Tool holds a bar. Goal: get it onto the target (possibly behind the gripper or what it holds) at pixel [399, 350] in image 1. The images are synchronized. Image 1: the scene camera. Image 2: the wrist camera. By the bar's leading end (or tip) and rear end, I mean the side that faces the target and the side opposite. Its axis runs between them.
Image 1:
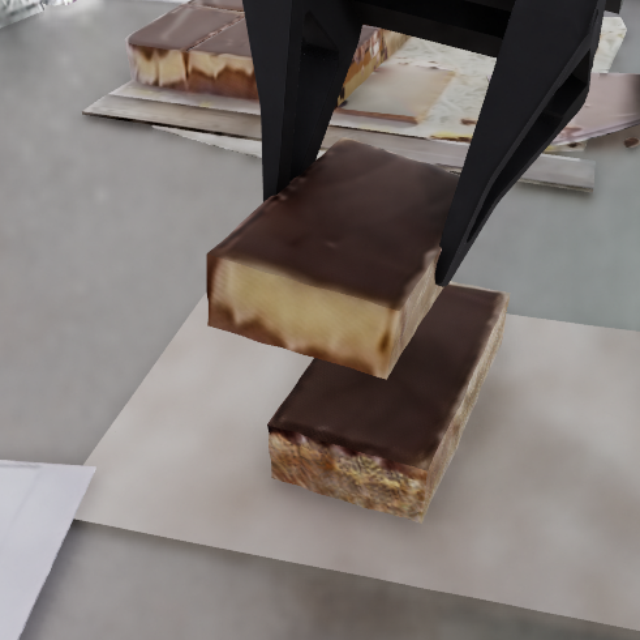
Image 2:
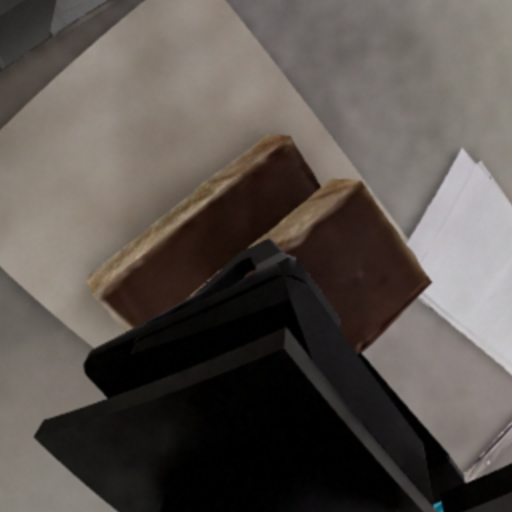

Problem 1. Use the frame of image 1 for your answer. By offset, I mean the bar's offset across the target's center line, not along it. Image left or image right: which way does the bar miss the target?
Image left

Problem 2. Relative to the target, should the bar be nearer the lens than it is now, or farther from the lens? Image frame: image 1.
Nearer

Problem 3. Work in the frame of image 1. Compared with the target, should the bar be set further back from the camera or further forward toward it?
Further forward

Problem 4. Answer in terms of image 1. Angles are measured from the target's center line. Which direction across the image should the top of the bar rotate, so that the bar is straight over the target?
Left

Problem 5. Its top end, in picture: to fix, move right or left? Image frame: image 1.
left
